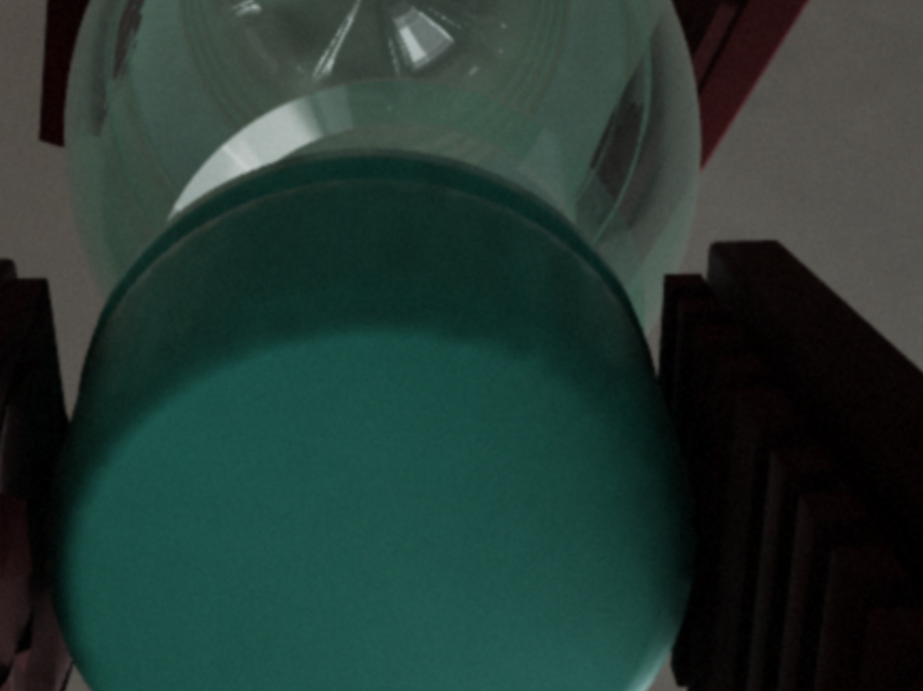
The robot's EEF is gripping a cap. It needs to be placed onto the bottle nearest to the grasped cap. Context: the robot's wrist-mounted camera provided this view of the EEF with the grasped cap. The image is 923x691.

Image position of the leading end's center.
(371, 419)

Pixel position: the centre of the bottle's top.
(397, 336)

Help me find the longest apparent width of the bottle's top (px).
502 px

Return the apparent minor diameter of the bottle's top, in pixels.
467 px

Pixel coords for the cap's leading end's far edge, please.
(381, 639)

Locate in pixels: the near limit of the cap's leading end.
(359, 148)

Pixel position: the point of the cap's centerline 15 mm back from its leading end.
(375, 570)

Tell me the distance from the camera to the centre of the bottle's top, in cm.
9.4 cm

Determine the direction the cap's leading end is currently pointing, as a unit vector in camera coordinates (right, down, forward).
[-0.06, -0.52, 0.86]

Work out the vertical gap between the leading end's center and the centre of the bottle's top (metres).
0.0124 m

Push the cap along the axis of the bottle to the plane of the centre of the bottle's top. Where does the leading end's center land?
(370, 341)

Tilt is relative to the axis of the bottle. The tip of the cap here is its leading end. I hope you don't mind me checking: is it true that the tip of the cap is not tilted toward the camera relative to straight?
No

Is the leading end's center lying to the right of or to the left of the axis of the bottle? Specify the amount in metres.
left, 0.0018 m

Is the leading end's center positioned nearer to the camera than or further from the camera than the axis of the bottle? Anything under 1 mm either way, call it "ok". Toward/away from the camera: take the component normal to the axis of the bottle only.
ok

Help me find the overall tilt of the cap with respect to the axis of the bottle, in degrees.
5°

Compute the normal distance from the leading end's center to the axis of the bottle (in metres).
0.0019 m
